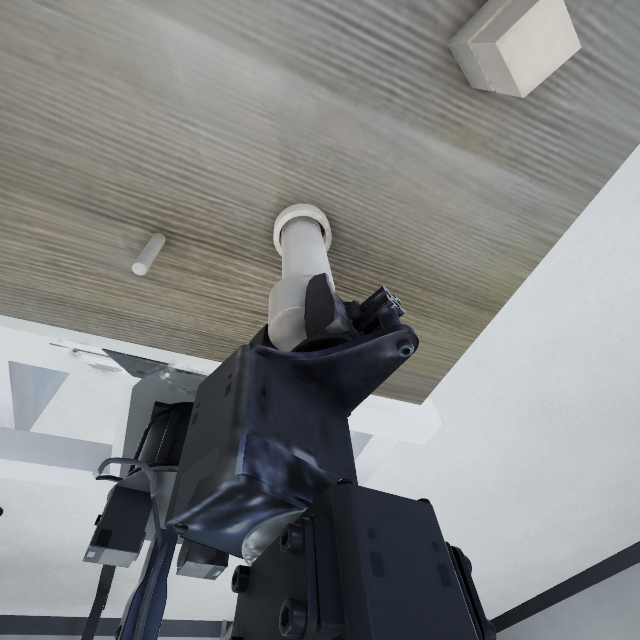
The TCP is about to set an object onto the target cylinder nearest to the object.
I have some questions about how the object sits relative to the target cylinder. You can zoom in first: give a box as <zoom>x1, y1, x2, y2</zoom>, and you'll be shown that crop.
<zoom>220, 230, 350, 360</zoom>
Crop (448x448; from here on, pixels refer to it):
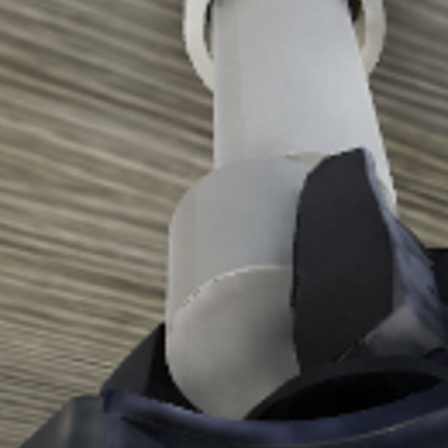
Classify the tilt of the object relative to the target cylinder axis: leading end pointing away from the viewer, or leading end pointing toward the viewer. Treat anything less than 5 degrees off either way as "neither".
neither
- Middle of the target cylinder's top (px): (308, 233)
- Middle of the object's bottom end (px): (264, 239)
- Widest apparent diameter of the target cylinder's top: 183 px
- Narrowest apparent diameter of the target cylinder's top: 153 px
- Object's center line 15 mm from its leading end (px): (269, 295)
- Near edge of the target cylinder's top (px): (302, 152)
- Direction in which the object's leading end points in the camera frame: [-0.10, -0.58, 0.81]
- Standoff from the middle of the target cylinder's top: 1.7 mm
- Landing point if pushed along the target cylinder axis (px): (264, 233)
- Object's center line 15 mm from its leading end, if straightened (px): (268, 295)
